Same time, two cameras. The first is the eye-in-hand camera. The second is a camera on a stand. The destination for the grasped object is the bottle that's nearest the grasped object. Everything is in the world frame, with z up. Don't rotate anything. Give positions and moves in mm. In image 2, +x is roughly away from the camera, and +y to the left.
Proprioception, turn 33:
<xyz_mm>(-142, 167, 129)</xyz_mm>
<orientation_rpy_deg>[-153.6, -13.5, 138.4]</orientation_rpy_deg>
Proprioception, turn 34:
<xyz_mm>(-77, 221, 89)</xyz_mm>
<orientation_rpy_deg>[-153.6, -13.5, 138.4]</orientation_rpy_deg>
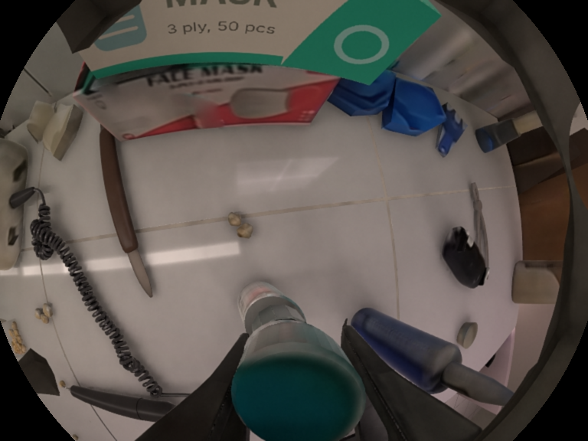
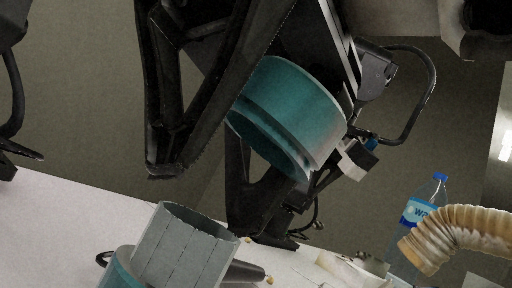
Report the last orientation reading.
[-153.6, -13.5, 138.4]

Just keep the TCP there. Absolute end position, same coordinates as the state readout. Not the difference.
(-77, 221, 89)
